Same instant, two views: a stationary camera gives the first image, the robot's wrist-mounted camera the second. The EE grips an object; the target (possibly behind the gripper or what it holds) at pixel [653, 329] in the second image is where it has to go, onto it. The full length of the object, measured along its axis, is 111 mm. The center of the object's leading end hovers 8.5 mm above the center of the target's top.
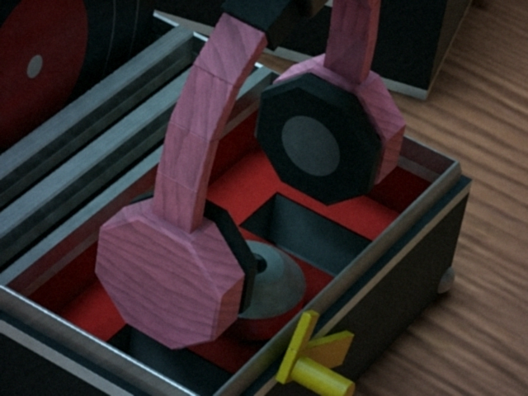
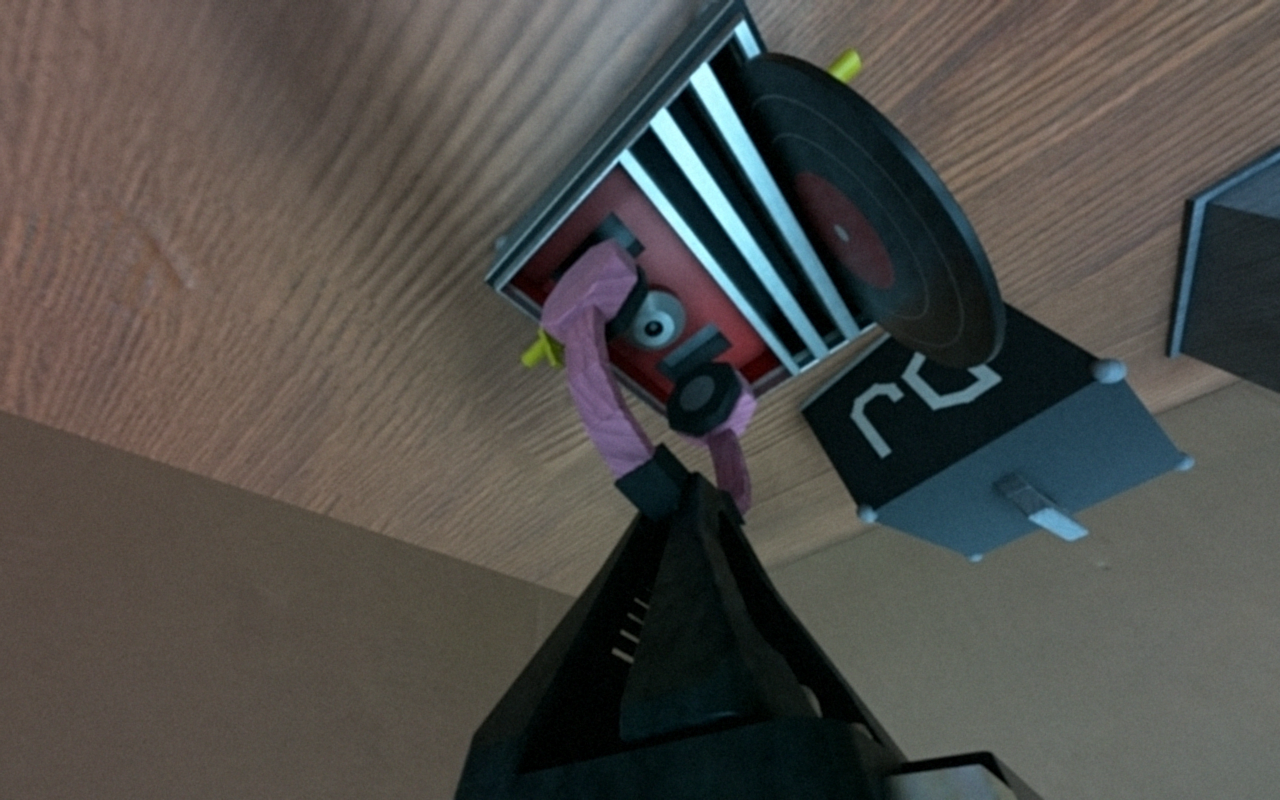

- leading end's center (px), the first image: (246, 246)
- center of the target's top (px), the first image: (250, 263)
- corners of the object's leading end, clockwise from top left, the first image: (119, 321), (309, 150), (362, 178), (176, 354)
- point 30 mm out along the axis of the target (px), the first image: (262, 191)
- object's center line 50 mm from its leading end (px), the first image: (267, 126)
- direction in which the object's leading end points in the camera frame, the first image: [-0.13, 0.75, 0.65]
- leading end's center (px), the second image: (653, 333)
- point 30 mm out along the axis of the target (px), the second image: (662, 361)
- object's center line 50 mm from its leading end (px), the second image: (665, 395)
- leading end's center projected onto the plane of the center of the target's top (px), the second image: (651, 325)
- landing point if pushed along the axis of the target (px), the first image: (243, 266)
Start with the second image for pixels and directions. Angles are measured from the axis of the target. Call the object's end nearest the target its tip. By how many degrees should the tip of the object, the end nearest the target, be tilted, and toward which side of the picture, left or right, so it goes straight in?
2° to the left
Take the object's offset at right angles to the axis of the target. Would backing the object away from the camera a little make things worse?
No
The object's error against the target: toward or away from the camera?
Toward
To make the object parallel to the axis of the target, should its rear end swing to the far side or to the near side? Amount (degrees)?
far side, 1 degree
